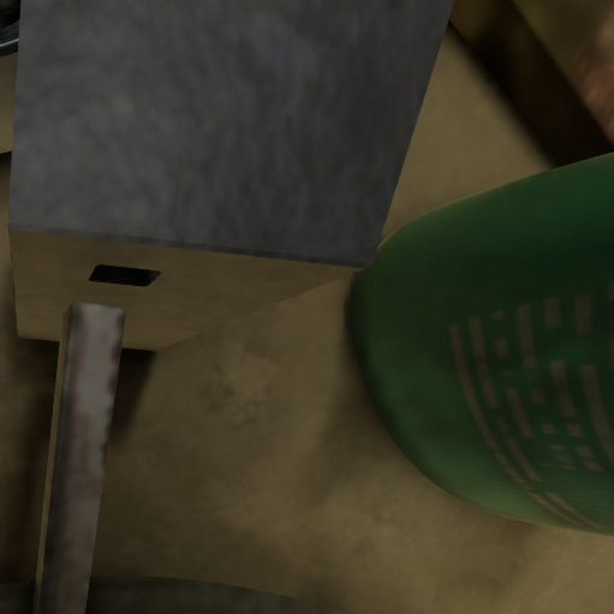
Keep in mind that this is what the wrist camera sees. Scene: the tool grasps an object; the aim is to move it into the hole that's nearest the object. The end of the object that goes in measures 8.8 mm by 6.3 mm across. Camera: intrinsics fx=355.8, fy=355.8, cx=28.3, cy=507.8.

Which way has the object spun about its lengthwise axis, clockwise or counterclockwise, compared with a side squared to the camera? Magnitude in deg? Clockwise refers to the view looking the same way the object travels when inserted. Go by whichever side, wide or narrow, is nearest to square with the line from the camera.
Clockwise, 16 degrees
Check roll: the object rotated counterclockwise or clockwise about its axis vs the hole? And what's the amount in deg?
Clockwise, 7 degrees
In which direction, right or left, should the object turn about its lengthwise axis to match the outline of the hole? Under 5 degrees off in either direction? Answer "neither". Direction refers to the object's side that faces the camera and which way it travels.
Left
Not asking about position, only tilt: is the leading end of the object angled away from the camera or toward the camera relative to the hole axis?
Away
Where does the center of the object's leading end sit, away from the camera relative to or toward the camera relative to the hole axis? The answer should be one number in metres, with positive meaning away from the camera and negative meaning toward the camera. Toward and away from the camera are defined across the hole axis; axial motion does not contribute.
-0.002
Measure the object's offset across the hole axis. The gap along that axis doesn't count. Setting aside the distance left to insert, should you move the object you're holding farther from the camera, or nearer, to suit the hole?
Farther
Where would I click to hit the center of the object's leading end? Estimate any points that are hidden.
(93, 309)
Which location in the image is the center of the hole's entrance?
(123, 276)
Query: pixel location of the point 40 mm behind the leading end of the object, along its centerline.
(65, 550)
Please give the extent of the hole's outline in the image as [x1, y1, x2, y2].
[87, 264, 163, 287]
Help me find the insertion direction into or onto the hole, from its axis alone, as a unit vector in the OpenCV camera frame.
[0.09, -0.96, -0.28]
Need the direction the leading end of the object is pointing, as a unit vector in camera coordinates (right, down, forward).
[0.09, -0.97, -0.23]
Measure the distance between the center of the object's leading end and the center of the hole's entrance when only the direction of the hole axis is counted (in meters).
0.005 m
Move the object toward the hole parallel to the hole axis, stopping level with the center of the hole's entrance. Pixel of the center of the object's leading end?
(98, 271)
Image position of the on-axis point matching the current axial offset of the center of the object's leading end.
(118, 313)
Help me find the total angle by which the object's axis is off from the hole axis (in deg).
3 degrees
